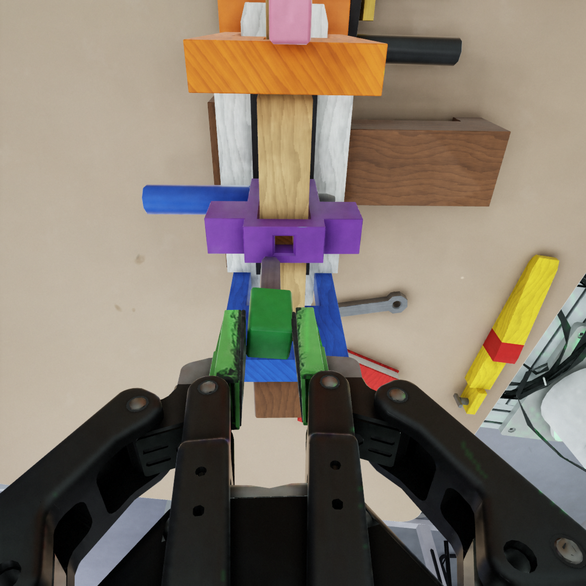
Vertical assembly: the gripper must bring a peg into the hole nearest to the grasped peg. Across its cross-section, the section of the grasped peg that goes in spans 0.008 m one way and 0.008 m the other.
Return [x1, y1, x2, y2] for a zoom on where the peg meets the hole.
[230, 220, 330, 320]
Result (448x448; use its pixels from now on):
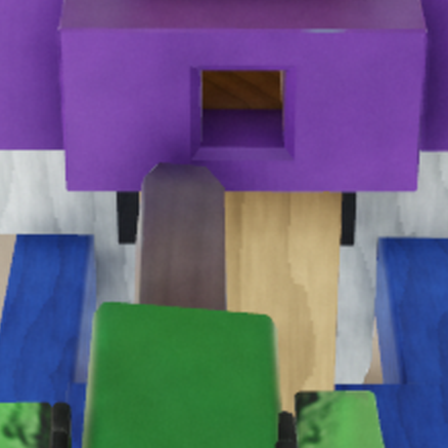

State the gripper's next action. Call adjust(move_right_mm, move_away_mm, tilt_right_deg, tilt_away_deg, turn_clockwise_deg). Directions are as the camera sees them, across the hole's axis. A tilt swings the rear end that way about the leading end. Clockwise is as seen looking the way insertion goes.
adjust(6.2, -7.1, -1, -7, -7)

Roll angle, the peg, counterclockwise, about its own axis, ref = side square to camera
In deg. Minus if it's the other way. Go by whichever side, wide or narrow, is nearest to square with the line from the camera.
-5
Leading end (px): (180, 183)
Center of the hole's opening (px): (242, 113)
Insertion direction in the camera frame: [-0.03, -0.55, 0.84]
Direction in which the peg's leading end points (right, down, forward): [-0.04, -0.64, 0.77]
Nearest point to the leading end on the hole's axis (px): (242, 121)
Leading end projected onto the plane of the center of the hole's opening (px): (180, 175)
